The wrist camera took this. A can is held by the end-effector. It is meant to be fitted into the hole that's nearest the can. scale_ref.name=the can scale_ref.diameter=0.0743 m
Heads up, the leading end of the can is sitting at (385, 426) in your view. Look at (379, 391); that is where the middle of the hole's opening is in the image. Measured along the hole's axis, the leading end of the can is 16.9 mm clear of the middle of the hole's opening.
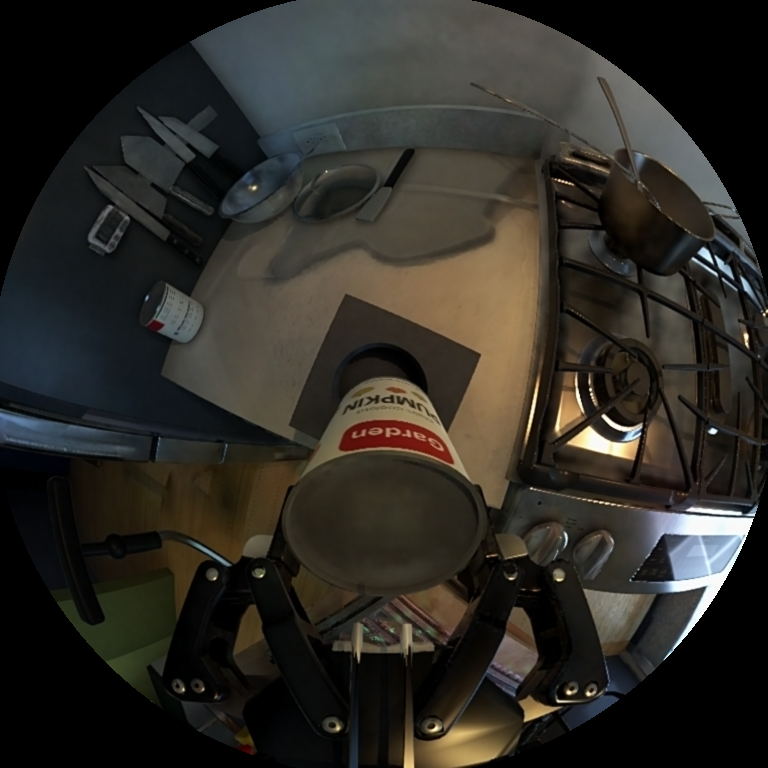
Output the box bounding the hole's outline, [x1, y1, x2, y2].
[332, 343, 427, 438]
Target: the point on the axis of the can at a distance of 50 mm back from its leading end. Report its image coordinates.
(385, 459)
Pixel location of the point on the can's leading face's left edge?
(334, 425)
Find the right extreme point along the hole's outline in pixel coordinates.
(427, 391)
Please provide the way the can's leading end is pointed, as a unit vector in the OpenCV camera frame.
[0.01, -0.23, 0.97]
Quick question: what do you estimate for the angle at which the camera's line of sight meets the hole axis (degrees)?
3°
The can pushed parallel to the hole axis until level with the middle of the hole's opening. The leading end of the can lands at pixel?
(385, 422)
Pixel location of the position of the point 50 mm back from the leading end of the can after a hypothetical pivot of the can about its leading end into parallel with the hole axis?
(385, 442)
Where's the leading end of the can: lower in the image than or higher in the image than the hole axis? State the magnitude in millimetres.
lower, 24 mm
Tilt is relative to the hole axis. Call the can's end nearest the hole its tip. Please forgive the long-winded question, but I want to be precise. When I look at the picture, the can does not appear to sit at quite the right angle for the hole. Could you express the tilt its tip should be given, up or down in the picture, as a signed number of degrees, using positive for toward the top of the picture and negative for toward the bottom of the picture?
-12°
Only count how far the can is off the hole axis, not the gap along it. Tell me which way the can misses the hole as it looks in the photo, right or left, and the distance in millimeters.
Right, 5 millimeters
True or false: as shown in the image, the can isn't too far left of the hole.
True
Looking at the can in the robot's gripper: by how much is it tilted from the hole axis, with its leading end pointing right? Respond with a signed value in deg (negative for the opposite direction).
0
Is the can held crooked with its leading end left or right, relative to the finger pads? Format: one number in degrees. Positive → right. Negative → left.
0
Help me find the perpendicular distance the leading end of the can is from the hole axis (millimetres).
25 mm
